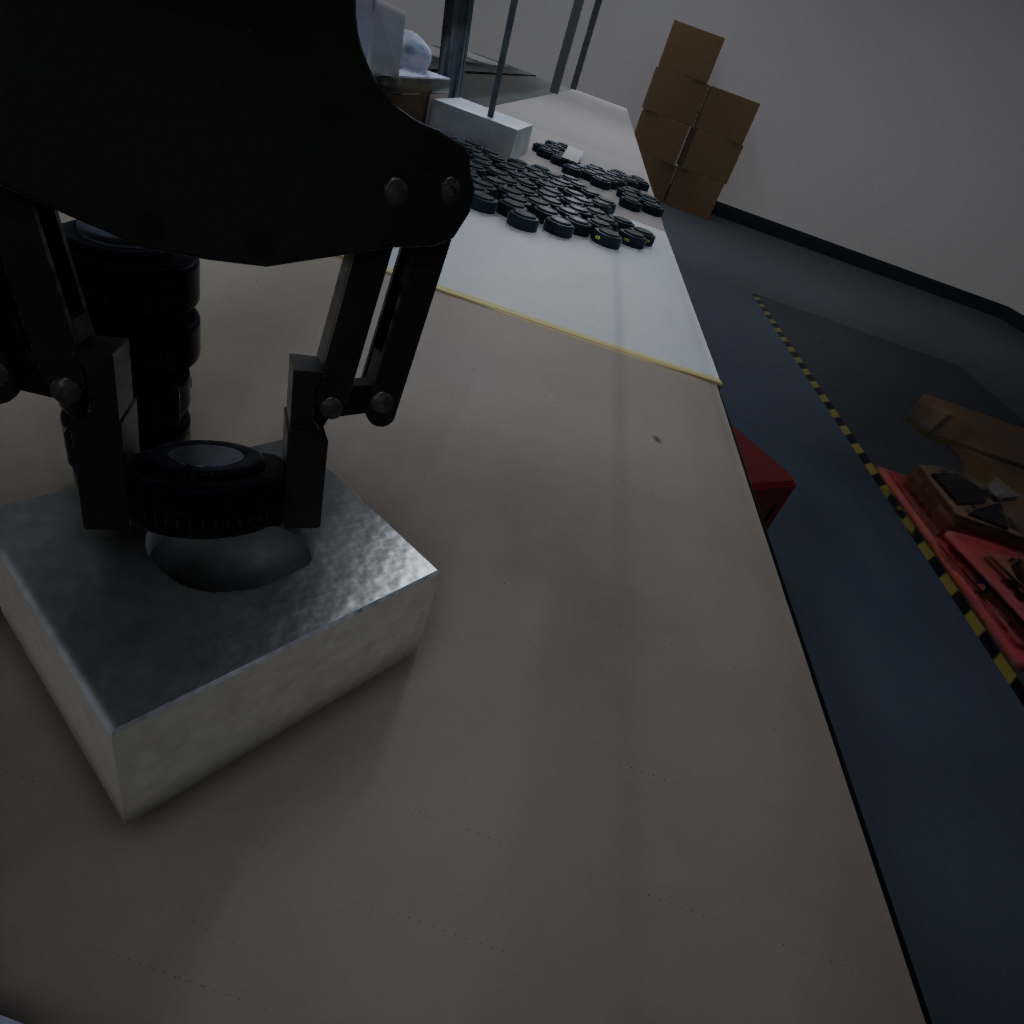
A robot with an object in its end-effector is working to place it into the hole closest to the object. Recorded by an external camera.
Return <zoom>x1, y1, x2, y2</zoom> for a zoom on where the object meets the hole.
<zoom>10, 260, 410, 660</zoom>
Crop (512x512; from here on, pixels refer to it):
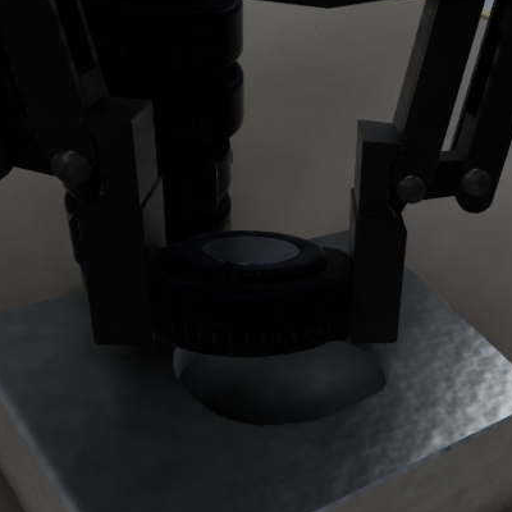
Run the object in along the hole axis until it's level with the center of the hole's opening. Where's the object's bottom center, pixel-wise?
x=259, y=349
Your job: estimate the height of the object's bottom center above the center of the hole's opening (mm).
6.4 mm
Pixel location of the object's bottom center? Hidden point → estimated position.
x=259, y=320
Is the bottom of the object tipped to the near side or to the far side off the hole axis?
near side
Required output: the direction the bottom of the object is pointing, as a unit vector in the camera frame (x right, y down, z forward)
[-0.16, 0.92, 0.36]
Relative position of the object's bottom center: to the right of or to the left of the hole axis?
left
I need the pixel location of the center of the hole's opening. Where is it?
x=288, y=355
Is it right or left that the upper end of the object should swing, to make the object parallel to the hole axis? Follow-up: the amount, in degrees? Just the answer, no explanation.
right, 1°
